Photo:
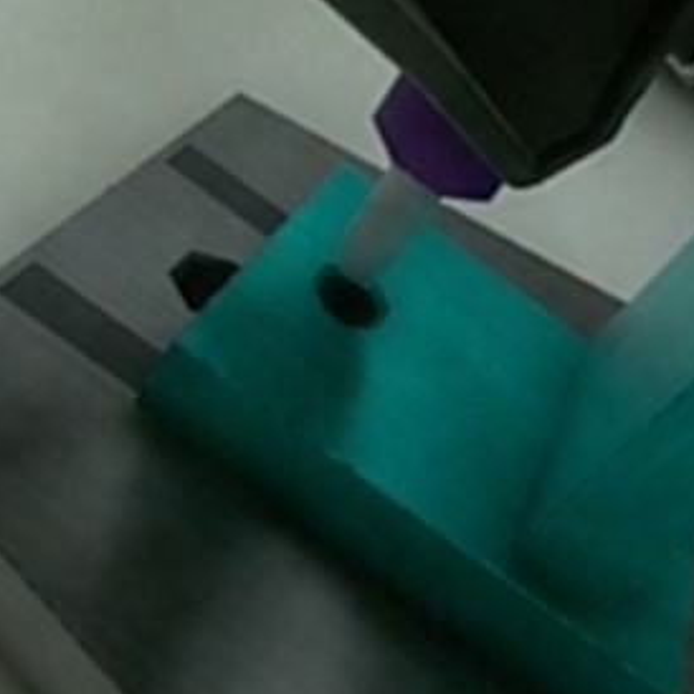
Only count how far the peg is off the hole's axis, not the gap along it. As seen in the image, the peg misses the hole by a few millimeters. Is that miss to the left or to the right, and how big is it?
To the left, 1.8 mm
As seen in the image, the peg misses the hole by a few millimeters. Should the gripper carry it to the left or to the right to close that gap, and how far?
To the right, 1.8 mm
